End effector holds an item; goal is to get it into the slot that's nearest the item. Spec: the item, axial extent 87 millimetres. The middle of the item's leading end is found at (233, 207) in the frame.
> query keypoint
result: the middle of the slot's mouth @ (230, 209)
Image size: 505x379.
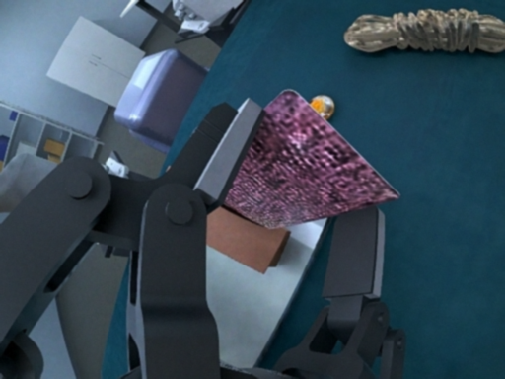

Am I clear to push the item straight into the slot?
Not yet. Tilt the item's back end 24° to the left and 9° toward the bottom of the picture, pivoting on its leading end. Shift the item 1 mm to the left and 1 mm toward the bottom of the picture. Then slide it straight in.
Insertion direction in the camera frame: [-0.10, 0.10, 0.99]
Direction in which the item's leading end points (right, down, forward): [-0.49, 0.25, 0.83]
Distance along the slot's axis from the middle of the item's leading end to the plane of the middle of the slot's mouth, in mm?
Hard to tell when looking along the axis: roughly 6 to 23 mm. A look from the side would settle it.
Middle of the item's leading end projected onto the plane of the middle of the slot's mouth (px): (232, 208)
